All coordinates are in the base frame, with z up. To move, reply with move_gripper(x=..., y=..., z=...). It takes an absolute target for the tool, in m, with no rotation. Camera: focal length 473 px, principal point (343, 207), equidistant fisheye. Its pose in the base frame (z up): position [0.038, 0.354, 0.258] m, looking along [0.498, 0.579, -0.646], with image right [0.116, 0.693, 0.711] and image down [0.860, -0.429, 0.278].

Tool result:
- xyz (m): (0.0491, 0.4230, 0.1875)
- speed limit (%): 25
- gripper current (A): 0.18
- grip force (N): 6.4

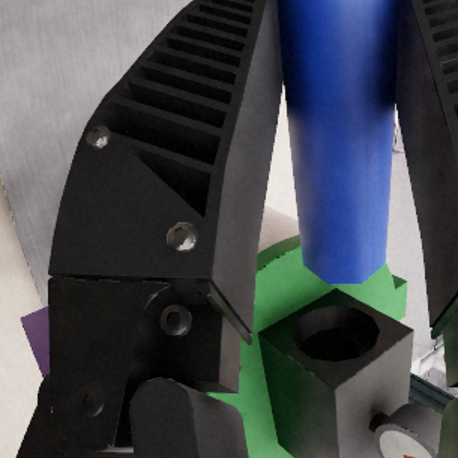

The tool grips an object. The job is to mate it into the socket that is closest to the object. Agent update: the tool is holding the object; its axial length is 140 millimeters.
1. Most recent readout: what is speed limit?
25%
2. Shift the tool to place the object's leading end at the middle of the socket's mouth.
move_gripper(x=0.0865, y=0.4238, z=0.1765)
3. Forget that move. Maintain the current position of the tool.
move_gripper(x=0.0491, y=0.4230, z=0.1875)
